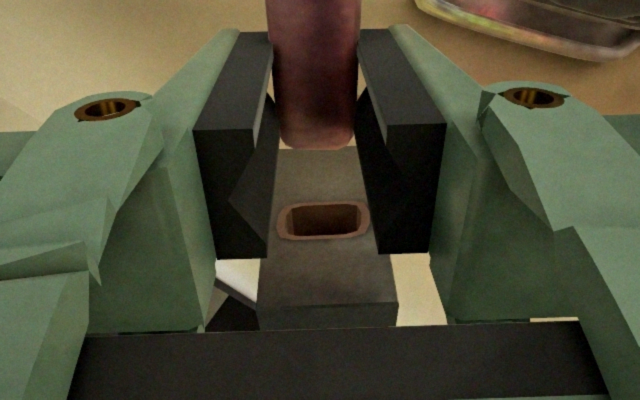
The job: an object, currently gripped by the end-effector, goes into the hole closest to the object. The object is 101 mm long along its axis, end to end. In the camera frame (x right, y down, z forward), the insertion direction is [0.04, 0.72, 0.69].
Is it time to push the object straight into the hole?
No. Shift the object 2.6 mm towards the camera. Then slide it straight in.
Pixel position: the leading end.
(319, 144)
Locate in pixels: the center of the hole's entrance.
(323, 219)
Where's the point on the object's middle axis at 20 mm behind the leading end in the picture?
(317, 69)
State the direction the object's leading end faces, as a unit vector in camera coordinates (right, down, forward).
[0.02, 0.72, 0.70]
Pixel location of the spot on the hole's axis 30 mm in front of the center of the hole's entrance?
(319, 130)
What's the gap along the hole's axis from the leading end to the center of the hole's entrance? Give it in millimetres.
24.0 mm
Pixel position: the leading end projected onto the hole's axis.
(320, 150)
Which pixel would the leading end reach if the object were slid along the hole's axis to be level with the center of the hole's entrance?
(322, 212)
